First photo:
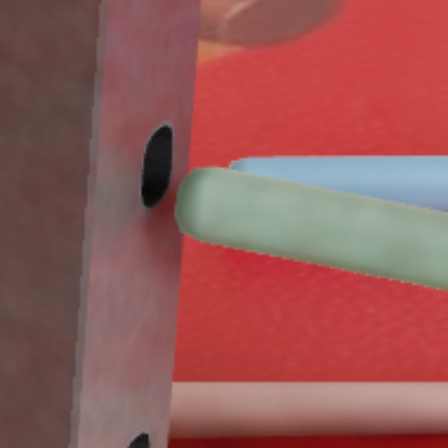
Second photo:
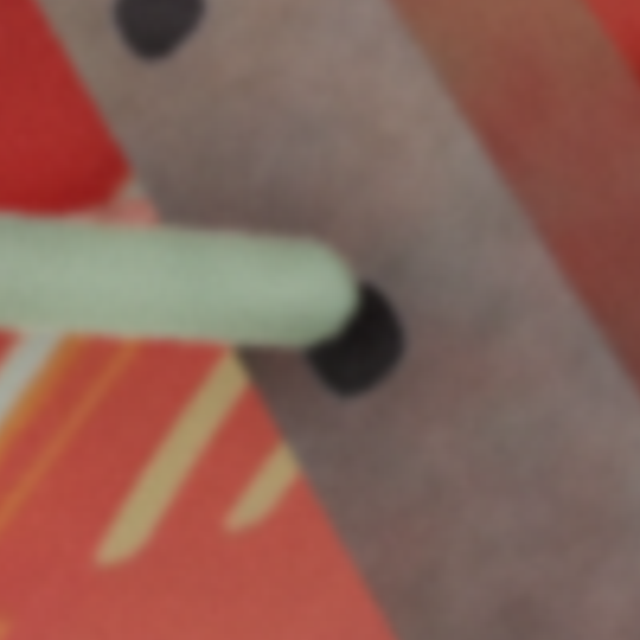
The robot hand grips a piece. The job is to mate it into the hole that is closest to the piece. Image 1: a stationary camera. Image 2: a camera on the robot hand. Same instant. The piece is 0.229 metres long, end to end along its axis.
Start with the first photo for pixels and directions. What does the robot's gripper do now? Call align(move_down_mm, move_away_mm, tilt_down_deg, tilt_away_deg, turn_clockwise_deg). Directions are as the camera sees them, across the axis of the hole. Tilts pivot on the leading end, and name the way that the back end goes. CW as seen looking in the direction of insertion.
align(-2.3, 0.9, -1, -14, 0)
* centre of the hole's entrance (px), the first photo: (157, 166)
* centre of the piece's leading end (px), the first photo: (178, 198)
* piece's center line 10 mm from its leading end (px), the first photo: (296, 221)
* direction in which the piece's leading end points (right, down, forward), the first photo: [-0.97, -0.19, 0.12]
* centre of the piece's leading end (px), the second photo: (335, 295)
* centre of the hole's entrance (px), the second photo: (352, 339)
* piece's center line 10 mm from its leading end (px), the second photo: (216, 286)
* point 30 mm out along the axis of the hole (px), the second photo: (79, 280)
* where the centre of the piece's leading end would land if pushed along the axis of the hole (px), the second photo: (356, 300)
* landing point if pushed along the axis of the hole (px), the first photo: (148, 192)

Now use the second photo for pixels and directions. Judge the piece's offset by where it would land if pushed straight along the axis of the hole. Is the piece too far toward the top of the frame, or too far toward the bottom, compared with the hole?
Too far toward the top
